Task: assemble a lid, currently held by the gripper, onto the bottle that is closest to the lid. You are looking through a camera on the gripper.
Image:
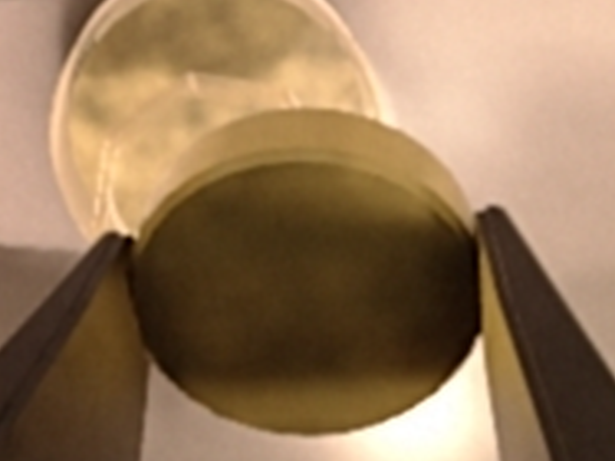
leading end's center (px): [309, 258]
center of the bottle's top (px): [220, 208]
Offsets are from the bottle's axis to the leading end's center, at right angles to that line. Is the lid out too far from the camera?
Yes
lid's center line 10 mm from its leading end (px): [305, 311]
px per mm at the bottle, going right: 8.4
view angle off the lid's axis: 33°
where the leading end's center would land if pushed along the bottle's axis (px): [299, 216]
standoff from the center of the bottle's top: 12 mm
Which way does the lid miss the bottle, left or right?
right
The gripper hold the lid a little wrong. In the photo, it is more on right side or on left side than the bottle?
Right side
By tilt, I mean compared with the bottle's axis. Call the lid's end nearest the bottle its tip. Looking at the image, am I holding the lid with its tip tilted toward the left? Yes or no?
No
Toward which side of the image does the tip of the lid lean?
Right
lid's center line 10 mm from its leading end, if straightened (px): [318, 300]
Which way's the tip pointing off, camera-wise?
Toward the camera.
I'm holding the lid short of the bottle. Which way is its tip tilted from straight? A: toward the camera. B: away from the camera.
A
